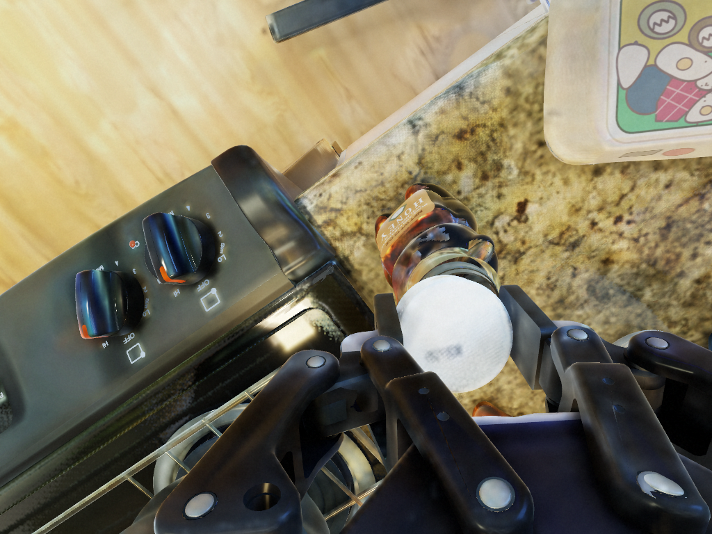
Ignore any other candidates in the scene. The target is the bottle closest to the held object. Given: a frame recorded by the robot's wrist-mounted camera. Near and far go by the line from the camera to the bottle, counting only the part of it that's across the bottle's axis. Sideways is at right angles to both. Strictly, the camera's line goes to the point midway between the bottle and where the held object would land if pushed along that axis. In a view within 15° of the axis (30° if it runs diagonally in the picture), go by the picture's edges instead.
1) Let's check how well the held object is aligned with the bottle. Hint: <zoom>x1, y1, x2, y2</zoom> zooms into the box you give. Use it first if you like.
<zoom>350, 200, 570, 420</zoom>
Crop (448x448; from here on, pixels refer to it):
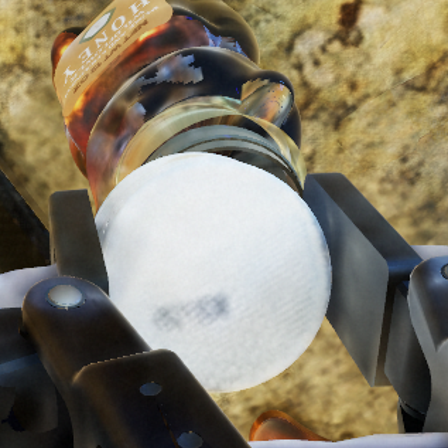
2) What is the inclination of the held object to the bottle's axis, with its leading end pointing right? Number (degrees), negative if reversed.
-7.9
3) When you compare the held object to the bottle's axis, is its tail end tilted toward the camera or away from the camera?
toward
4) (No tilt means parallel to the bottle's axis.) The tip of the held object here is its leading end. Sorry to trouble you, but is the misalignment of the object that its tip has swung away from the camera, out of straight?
Yes
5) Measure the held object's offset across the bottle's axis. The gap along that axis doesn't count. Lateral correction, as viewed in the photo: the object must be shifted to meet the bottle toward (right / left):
Right
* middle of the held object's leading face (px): [193, 260]
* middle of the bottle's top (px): [224, 224]
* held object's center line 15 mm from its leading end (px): [210, 273]
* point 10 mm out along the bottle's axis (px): [235, 246]
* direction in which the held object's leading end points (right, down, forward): [0.00, -0.02, 1.00]
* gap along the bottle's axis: 10 mm
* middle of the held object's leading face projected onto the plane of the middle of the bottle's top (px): [184, 236]
